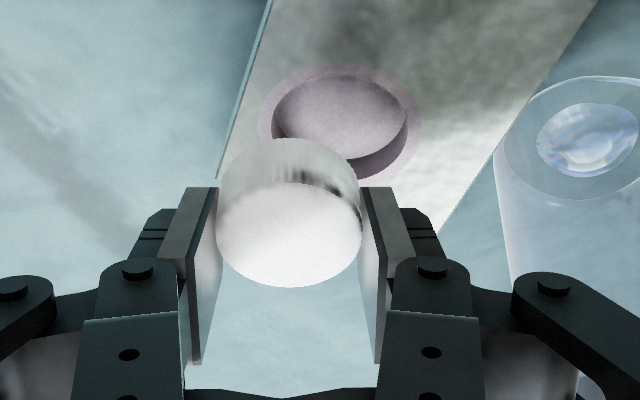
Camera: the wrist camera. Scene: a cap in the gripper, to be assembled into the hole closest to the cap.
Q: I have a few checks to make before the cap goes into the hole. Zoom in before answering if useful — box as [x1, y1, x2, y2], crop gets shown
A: [70, 0, 420, 350]
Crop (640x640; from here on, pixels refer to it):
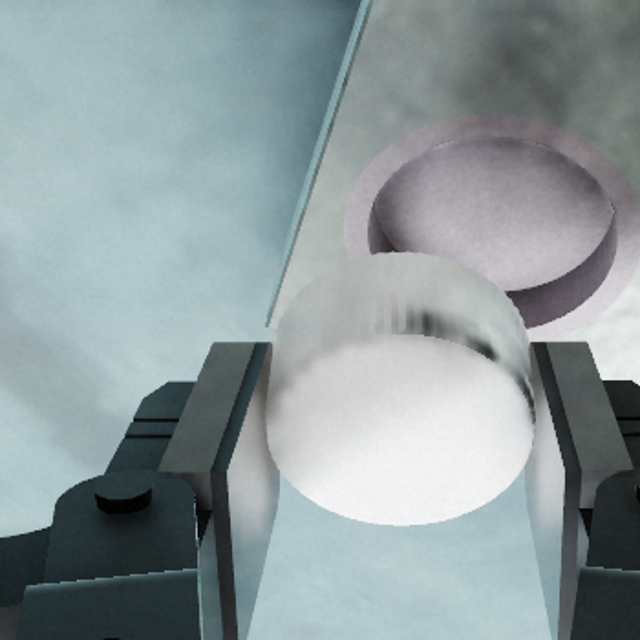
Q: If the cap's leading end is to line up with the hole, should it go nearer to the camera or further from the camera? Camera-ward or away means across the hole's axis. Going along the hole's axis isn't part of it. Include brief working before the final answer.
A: Leading end at [402, 349], hole at [492, 241]
Gap along the axis ≈ 30.1 mm
Pushed straight in, it lands at [418, 201]
Its miss has a component of 33.2 px nearer to the camera
Scale that way ≈ 5.5 px/mm
Offset = 33.2 / 5.5 = 6.0 mm
=> Further
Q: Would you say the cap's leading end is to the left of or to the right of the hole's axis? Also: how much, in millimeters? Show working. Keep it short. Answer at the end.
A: Leading end at [402, 349], hole at [492, 241]
Gap along the axis ≈ 30.1 mm
Pushed straight in, it lands at [418, 201]
Its miss has a component of 76.2 px to the left
Scale that way ≈ 6.97 px/mm
Offset = 76.2 / 6.97 = 10.9 mm
=> 10.9 mm left
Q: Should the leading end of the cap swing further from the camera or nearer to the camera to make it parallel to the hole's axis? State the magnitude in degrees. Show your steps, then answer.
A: Leading end at [402, 349]
10 mm back along its center line: [401, 403]
If it were straight, that would be at [395, 406]
The difference has a component of 3.8 px nearer to the camera
At about 5.75 px/mm, that's 3.8 / 5.75 = 0.7 mm
Its rear end leans asin(0.7 / 10) = 4° that way, so its leading end points further from the camera
=> 4 degrees nearer
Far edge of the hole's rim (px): [482, 332]
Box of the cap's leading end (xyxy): [275, 245, 529, 439]
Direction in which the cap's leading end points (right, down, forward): [-0.02, -0.66, 0.75]
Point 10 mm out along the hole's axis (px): [490, 286]
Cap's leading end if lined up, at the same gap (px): [485, 389]
